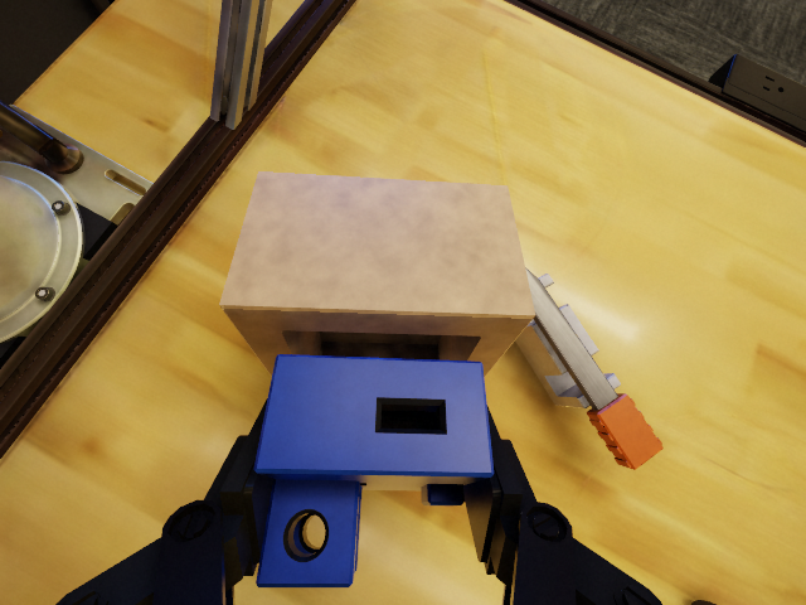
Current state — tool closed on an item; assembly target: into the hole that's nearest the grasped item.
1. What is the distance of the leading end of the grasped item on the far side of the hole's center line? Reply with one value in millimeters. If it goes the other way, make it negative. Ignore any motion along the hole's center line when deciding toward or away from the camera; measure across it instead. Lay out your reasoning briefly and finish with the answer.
Leading end at (379, 393), hole at (380, 375)
Gap along the axis ≈ 10.5 mm
Pushed straight in, it lands at (380, 367)
Its miss has a component of 7.1 px to the near side
Scale that way ≈ 0.82 px/mm
Offset = 7.1 / 0.82 = 8.7 mm
Answer: -8.7
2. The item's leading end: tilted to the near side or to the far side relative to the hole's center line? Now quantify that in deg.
0°
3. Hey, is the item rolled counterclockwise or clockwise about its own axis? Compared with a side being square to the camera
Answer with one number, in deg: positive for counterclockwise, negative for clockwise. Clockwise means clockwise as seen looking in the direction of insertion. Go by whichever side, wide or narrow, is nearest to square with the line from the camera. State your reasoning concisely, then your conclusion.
Across its leading end, its midline runs from (299, 391) to (457, 395)
Square to the camera, that would run from (299, 391) to (457, 395)
So it's rolled about 0°
Answer: 0
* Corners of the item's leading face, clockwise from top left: (275, 352), (483, 360), (441, 417), (313, 414)
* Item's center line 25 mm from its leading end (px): (376, 462)
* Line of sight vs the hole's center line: 71°
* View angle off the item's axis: 74°
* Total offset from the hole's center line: 8.7 mm
